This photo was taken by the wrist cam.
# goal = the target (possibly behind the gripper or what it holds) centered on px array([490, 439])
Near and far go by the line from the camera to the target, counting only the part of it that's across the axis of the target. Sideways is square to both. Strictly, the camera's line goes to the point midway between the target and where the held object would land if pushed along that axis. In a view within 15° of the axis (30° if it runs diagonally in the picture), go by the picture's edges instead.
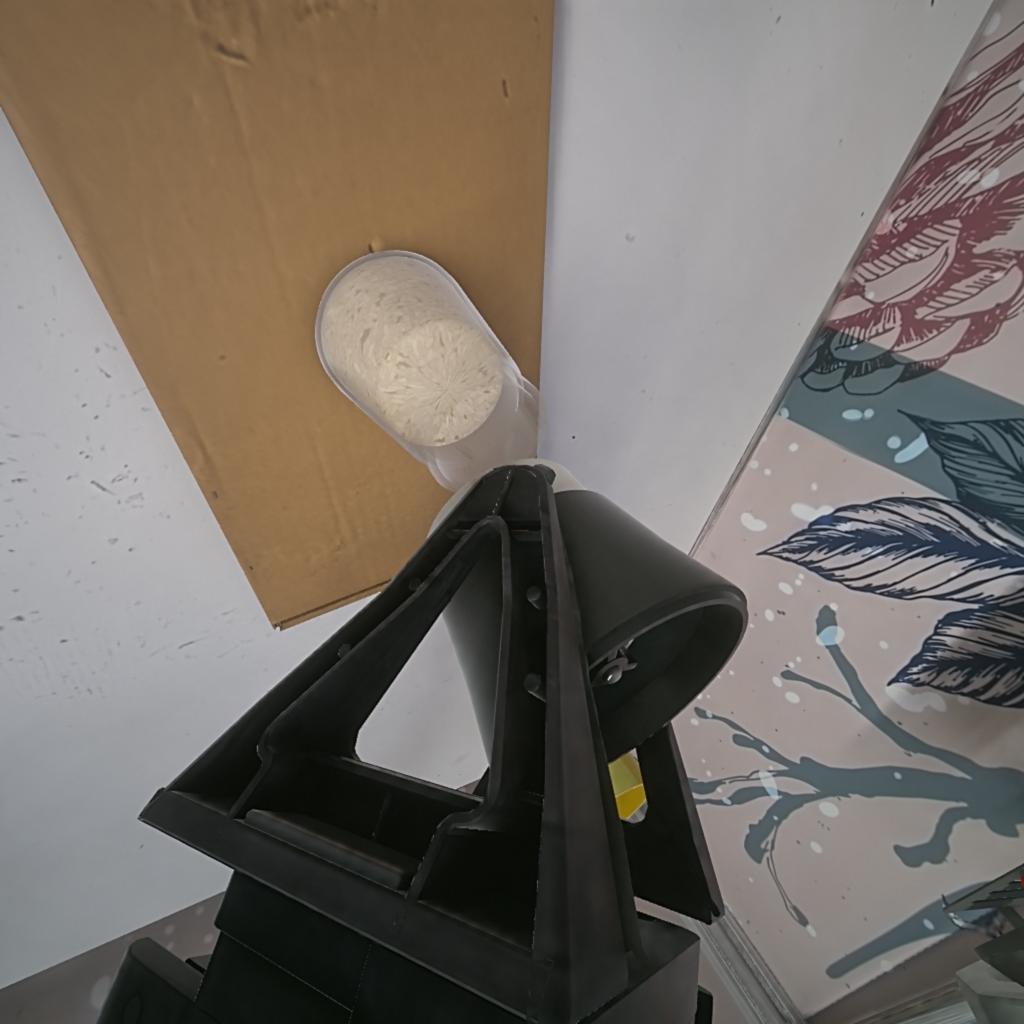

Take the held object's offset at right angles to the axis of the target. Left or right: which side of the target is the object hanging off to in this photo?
left

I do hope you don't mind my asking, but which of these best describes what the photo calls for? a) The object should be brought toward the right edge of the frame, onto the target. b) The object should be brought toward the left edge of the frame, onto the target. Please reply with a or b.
a

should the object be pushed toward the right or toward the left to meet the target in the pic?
toward the right

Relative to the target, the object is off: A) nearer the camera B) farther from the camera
B

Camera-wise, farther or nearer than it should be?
Farther
